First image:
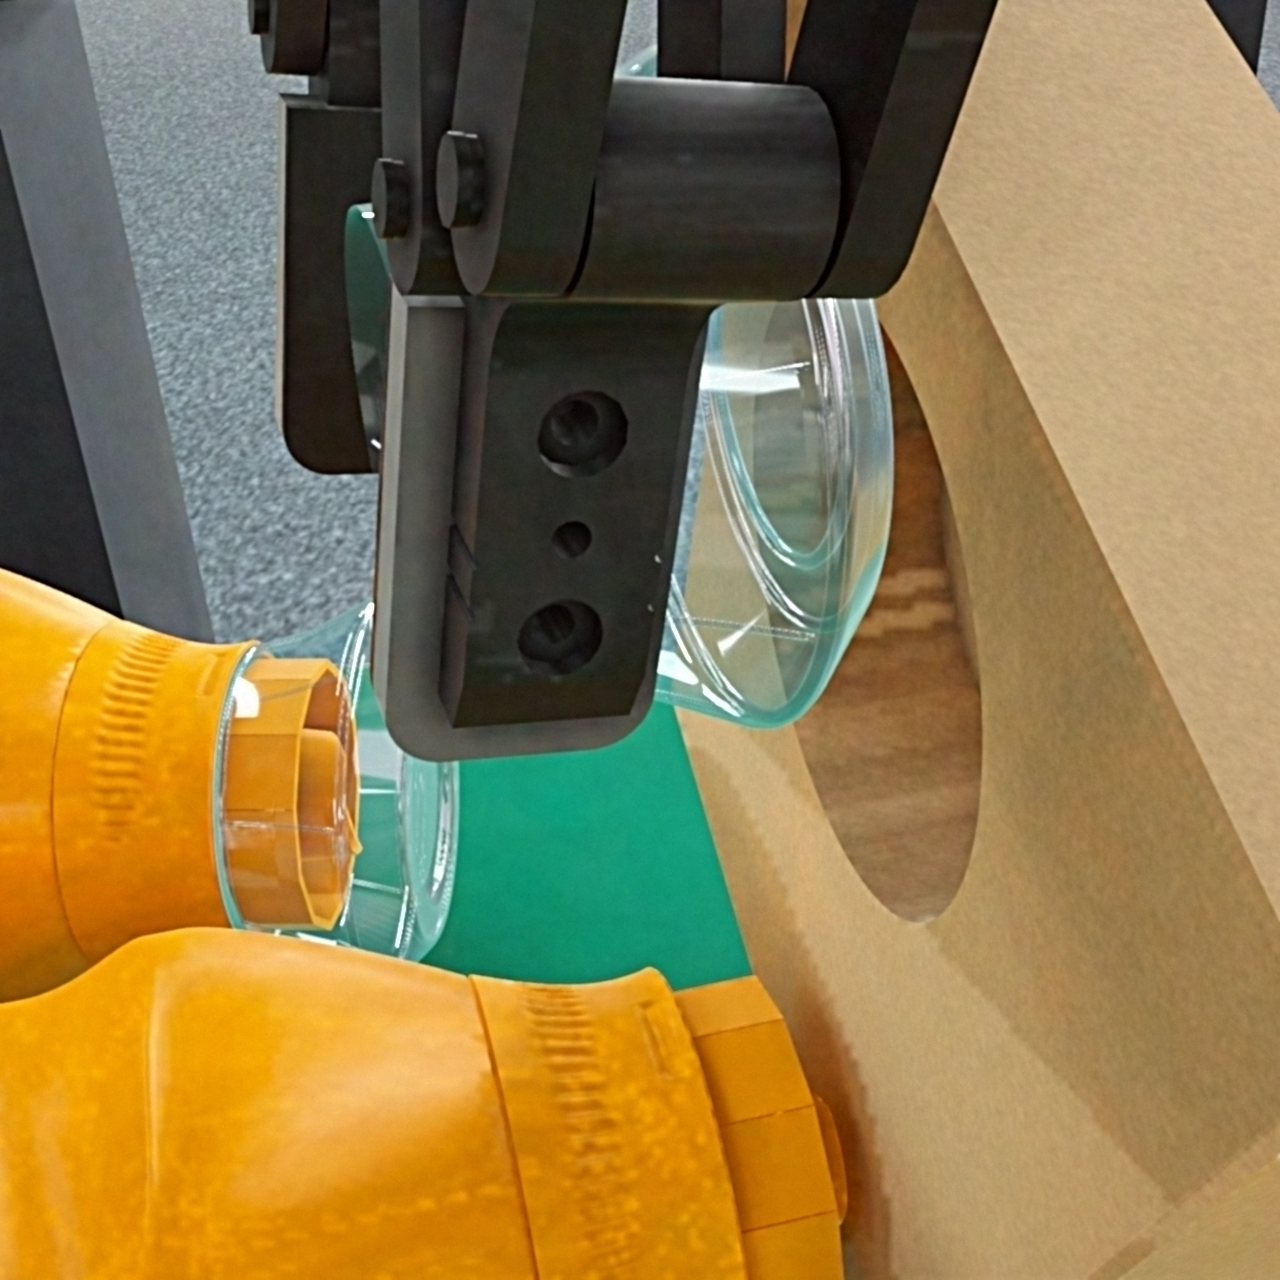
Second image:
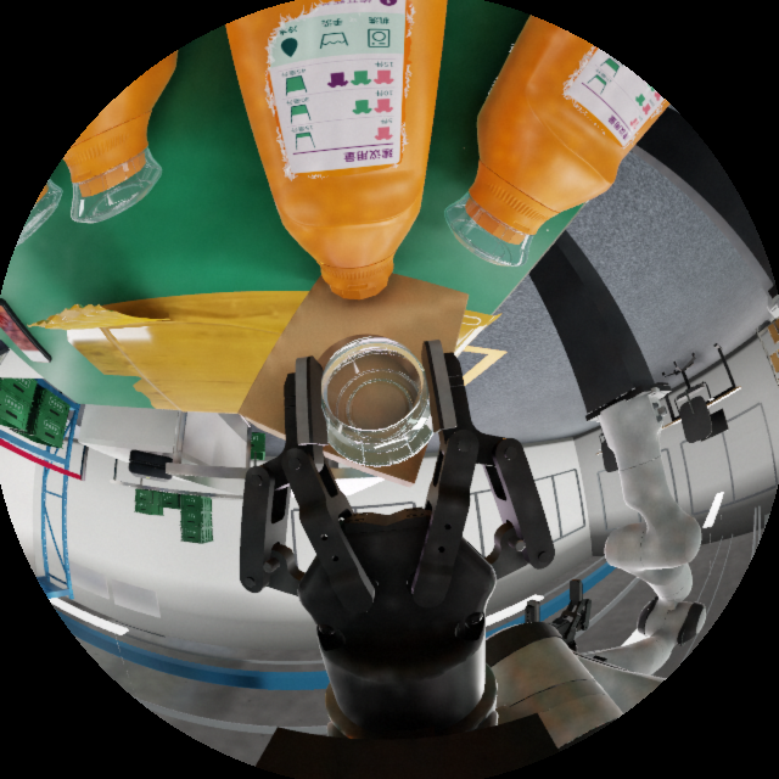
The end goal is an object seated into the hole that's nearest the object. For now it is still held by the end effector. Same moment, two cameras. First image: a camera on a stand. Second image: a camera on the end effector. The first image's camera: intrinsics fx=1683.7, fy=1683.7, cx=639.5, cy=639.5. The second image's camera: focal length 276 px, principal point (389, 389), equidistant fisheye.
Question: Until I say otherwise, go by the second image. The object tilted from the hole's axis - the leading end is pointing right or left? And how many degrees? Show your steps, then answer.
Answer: Leading end at (379, 409)
30 mm back along its center line: (373, 387)
If it were straight, that would be at (377, 386)
The difference has a component of 4.7 px left
At about 2.27 px/mm, that's 4.7 / 2.27 = 2.1 mm
Its tail end leans asin(2.1 / 30) = 4° that way, so its leading end points right
=> Right, 4°
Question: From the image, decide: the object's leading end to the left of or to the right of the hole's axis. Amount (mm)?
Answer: Right, 6.3 mm
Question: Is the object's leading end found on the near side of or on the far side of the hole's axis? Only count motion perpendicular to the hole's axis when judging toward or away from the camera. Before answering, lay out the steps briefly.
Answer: The second image: leading end at (379, 409), hole at (364, 379)
The first image: leading end at (787, 383), hole at (848, 599)
Let g be the gap along the axis, d the offset away from the second image's camera, and s the offset to the right in the second image
s ≈ 6.3 mm
In the second image it looks -17.4 mm out along the axis: 0.45 g + 0.89 d - 0.04 s = -17.4
In the first image it looks 2.2 mm out along the axis: 0.95 g + 0.15 d + 0.26 s = 2.2
Solving: g = 3.9 mm, d = -21.3 mm
=> Near side
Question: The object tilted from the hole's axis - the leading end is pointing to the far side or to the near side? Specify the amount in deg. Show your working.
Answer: Leading end at (379, 409)
30 mm back along its center line: (373, 387)
If it were straight, that would be at (377, 386)
The difference has a component of 0.7 px to the near side
At about 2.06 px/mm, that's 0.7 / 2.06 = 0.3 mm
Its tail end leans asin(0.3 / 30) = 1° that way, so its leading end points to the far side
=> Far side, 1°
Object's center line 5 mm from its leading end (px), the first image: (738, 391)
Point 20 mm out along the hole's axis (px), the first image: (653, 633)
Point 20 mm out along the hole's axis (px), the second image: (361, 362)
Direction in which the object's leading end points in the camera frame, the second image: [0.06, 0.39, 0.92]
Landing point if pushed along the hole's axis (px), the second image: (379, 411)
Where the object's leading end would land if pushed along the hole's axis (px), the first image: (827, 377)
